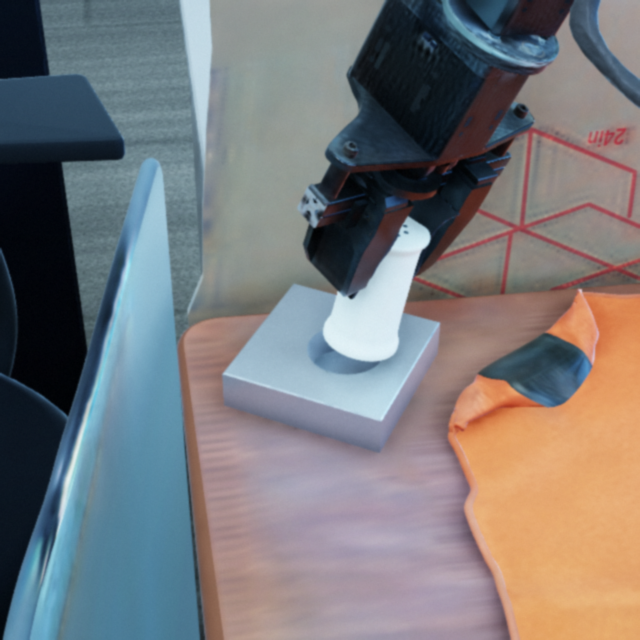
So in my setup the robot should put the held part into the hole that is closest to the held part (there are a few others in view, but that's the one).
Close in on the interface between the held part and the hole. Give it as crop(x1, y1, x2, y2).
crop(290, 230, 460, 400)
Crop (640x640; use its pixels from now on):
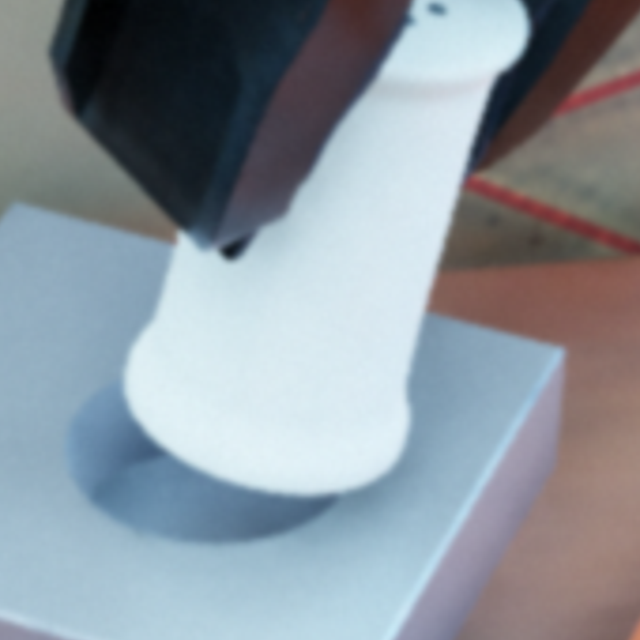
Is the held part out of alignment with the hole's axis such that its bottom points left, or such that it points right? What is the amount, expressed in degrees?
11.1° left
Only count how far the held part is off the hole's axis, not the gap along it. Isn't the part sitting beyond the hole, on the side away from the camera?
No
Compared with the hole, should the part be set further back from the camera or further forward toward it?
Further back
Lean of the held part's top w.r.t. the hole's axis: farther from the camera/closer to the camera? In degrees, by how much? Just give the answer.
5.1° farther
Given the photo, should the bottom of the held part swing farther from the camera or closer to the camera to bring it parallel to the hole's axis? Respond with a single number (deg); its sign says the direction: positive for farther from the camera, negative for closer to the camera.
+5.1
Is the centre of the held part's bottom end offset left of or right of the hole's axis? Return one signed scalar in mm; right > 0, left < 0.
+5.1
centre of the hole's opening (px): (210, 449)
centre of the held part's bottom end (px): (262, 414)
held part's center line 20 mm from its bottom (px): (308, 247)
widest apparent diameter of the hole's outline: 293 px
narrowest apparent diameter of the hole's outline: 183 px
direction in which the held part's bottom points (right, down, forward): [-0.20, 0.82, 0.53]
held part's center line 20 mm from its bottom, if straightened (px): (268, 252)
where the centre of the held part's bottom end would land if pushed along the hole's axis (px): (260, 473)
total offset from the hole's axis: 6.2 mm
